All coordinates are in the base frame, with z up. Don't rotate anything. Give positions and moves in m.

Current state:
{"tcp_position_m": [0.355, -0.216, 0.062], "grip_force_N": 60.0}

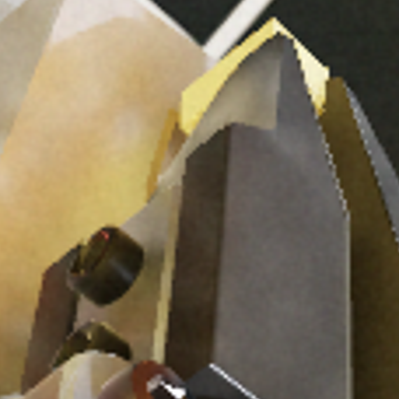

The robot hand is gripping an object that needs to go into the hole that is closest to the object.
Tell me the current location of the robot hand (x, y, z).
[0.355, -0.216, 0.062]
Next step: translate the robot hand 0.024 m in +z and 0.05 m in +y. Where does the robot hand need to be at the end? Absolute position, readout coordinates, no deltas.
[0.355, -0.166, 0.086]
